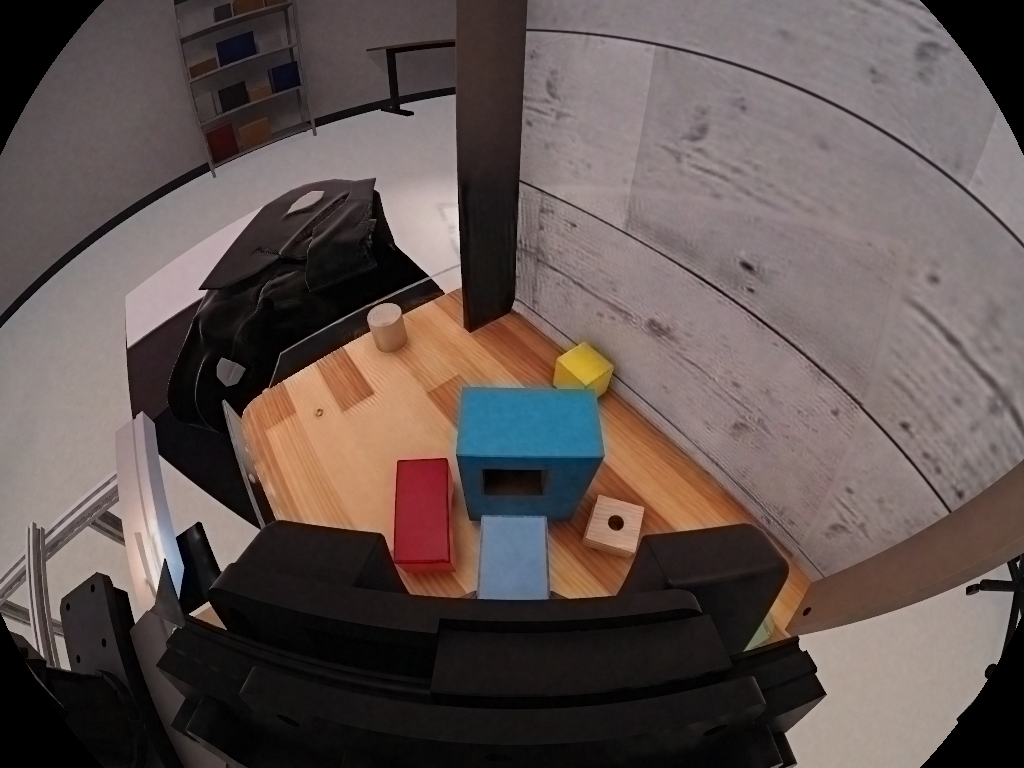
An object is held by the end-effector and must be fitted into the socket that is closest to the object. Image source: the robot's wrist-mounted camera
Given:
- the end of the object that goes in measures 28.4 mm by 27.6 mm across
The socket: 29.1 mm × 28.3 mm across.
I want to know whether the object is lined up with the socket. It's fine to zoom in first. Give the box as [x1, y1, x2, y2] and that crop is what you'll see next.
[410, 450, 610, 650]
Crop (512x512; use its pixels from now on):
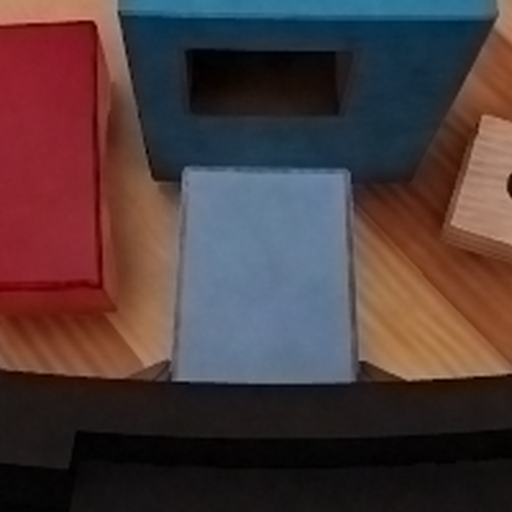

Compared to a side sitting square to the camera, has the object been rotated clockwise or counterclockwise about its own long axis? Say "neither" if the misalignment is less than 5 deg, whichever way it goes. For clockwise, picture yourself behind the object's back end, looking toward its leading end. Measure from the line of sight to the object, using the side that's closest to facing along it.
neither

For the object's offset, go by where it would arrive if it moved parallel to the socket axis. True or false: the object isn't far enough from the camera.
False

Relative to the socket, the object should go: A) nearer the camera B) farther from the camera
A

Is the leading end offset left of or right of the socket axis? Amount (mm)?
0.3 mm left

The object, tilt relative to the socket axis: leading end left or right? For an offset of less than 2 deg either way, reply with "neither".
neither

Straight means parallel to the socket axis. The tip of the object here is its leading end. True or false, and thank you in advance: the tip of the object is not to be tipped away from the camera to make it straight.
True
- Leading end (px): (265, 204)
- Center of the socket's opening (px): (267, 85)
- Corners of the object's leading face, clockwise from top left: (182, 161), (350, 164), (337, 240), (189, 238)
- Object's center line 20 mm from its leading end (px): (264, 307)
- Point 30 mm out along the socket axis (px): (267, 247)
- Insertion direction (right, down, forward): [0.00, -0.79, 0.62]

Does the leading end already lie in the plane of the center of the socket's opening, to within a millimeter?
No
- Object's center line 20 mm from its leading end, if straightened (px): (265, 314)
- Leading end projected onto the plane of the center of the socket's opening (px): (265, 99)
